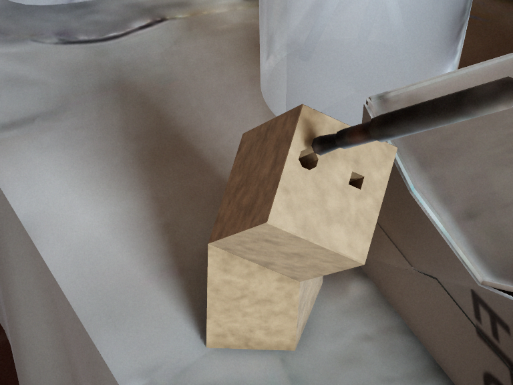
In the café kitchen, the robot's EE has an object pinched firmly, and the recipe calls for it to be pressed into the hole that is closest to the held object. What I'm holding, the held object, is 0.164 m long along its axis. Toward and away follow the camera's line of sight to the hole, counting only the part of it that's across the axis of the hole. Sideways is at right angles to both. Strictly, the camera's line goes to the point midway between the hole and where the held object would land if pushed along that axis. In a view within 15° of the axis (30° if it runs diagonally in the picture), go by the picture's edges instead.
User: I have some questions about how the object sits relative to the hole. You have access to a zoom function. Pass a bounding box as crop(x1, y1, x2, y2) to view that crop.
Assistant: crop(260, 100, 360, 200)
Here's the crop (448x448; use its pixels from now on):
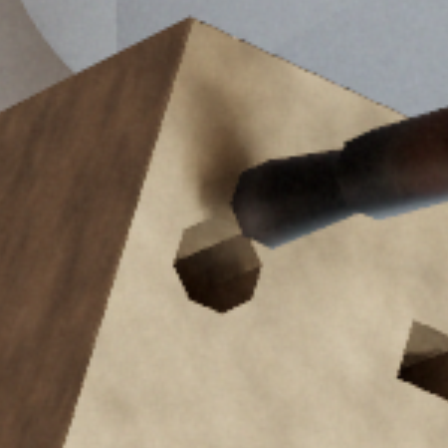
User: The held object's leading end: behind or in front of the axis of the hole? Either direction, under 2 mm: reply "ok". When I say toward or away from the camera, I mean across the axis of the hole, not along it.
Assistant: Behind
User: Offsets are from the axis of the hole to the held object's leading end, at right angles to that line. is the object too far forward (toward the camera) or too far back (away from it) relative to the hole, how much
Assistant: too far back, 3 mm
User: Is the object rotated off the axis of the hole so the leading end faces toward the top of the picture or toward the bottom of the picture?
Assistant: Up
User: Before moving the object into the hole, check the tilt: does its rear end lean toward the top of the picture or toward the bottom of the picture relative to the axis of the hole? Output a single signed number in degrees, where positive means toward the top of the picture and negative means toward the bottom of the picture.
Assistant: -3
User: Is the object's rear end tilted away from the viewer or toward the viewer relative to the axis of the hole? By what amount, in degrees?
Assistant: Toward, 3 degrees
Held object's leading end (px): (264, 206)
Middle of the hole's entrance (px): (217, 264)
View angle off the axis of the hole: 28 degrees
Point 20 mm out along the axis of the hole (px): (332, 215)
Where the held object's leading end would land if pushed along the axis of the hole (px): (232, 220)
